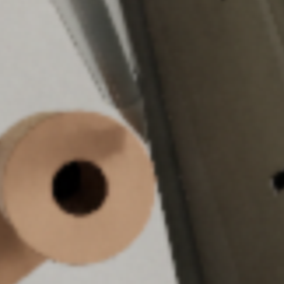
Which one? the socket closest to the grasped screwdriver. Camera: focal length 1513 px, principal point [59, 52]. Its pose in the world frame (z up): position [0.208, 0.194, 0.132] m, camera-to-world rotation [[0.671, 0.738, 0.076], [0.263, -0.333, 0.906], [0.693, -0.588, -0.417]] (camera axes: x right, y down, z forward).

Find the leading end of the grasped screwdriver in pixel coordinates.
[141, 133]
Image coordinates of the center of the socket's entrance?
[79, 188]
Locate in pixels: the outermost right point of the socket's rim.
[108, 187]
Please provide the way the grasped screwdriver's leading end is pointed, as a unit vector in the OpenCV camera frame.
[0.18, 0.37, 0.91]
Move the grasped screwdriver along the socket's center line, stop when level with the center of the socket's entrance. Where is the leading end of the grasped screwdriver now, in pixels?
[138, 133]
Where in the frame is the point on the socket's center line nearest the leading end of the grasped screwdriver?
[81, 188]
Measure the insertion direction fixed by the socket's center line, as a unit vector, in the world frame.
[0.05, 0.87, -0.50]
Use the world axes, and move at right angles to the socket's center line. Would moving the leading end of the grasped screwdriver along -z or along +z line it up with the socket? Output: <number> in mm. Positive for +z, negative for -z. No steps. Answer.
-7.5
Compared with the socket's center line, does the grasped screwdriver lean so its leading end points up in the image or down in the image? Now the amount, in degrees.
Down, 19 deg
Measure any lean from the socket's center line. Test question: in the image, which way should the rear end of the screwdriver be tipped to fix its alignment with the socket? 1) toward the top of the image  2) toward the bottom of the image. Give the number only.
2
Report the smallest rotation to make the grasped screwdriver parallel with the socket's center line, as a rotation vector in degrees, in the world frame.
[2, 12, 22]
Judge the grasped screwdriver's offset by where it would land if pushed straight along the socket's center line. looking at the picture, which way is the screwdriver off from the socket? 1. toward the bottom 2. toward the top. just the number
2
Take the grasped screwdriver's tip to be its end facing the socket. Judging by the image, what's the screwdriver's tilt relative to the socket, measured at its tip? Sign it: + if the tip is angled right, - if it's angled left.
15°
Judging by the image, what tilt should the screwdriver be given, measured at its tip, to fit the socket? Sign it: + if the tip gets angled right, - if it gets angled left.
-15°
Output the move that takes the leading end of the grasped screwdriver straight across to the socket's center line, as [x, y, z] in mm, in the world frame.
[0.0, -4.3, -7.5]
